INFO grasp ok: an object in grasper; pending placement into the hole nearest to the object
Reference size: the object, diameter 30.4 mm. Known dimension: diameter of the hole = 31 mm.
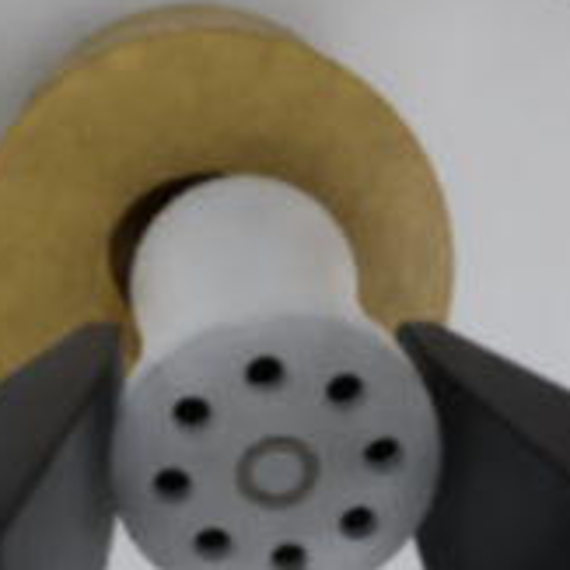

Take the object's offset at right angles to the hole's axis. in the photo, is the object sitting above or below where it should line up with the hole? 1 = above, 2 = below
1
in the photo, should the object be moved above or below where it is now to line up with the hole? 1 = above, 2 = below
2
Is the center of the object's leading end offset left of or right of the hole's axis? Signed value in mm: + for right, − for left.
4.5
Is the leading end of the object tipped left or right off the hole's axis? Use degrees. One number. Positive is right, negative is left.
1
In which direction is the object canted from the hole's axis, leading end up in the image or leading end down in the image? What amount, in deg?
3° up
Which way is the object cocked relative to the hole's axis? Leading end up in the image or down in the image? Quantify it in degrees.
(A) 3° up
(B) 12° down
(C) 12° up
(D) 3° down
A
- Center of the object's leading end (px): (242, 281)
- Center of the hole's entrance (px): (209, 282)
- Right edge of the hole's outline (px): (319, 282)
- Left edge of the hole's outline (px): (98, 282)
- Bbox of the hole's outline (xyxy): [98, 173, 318, 386]
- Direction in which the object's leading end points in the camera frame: [0.03, -0.21, 0.98]
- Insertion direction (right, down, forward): [0.02, -0.15, 0.99]
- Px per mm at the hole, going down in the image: 6.9
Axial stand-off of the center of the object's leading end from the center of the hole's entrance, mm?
Unclear when looking along the axis: roughly 0 to 5 mm. A look from the side would settle it.
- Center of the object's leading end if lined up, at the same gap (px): (210, 286)
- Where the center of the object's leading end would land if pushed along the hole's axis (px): (241, 277)
